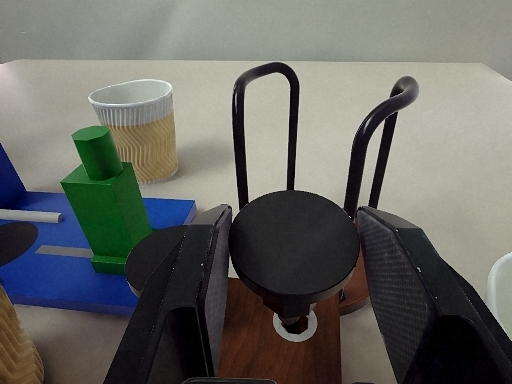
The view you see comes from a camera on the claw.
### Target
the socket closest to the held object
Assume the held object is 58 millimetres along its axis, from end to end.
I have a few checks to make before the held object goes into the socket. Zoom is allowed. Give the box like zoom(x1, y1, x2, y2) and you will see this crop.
zoom(190, 234, 340, 384)
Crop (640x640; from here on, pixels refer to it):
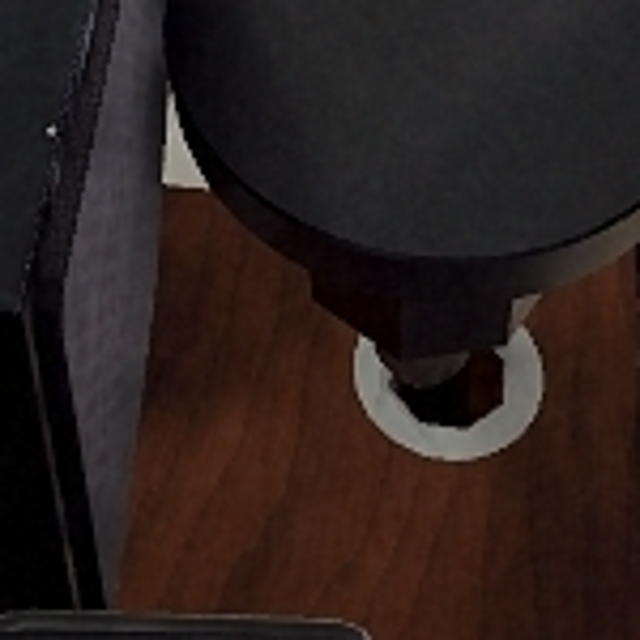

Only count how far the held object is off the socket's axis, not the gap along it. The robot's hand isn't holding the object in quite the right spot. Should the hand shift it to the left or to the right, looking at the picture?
It should shift it to the right.

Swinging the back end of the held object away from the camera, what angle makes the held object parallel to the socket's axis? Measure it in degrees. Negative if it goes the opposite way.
10

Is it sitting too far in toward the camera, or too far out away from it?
Too far in toward the camera

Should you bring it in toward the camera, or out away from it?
Out away from it
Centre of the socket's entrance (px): [448, 369]
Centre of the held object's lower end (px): [420, 352]
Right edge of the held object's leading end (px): [461, 356]
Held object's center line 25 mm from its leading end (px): [427, 230]
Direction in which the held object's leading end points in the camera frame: [0.05, 0.71, 0.70]
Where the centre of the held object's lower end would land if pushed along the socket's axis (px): [419, 391]
